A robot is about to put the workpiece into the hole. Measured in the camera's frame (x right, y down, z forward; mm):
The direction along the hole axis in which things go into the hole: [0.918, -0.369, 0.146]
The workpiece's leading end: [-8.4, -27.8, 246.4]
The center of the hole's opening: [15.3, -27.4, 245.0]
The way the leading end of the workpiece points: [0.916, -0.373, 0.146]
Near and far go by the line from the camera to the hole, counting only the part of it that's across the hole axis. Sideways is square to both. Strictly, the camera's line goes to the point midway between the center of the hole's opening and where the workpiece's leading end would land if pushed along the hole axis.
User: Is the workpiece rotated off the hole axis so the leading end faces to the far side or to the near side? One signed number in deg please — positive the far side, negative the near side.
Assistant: 0
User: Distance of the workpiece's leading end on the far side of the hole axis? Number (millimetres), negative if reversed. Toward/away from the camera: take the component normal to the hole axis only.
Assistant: 5
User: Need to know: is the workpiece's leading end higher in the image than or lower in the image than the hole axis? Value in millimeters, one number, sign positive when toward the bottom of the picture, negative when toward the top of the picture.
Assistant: -9
